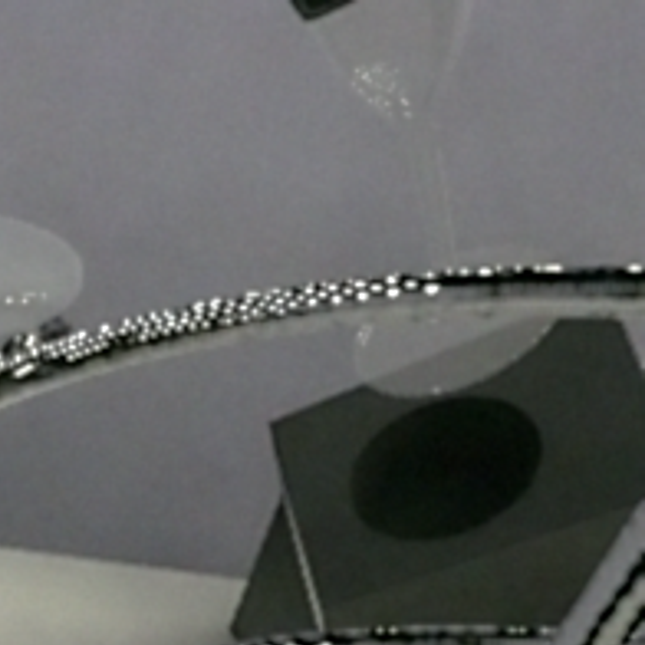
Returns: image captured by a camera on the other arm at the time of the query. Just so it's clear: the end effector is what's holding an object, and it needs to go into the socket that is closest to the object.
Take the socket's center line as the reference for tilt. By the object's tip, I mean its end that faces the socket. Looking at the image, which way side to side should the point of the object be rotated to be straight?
Left

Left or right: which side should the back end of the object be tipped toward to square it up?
Right

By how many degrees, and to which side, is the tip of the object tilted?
6° to the right

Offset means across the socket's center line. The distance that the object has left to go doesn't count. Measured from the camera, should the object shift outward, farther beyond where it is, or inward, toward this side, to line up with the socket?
Inward

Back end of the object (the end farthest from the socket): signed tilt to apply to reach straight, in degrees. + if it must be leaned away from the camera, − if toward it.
-5°

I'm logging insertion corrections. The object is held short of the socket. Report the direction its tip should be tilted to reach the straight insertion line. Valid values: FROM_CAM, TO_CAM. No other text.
FROM_CAM

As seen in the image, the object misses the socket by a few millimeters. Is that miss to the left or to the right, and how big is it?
To the right, 5 mm

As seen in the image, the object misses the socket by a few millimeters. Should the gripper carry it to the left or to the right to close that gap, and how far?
To the left, 5 mm

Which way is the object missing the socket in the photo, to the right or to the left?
It's missing it to the right.
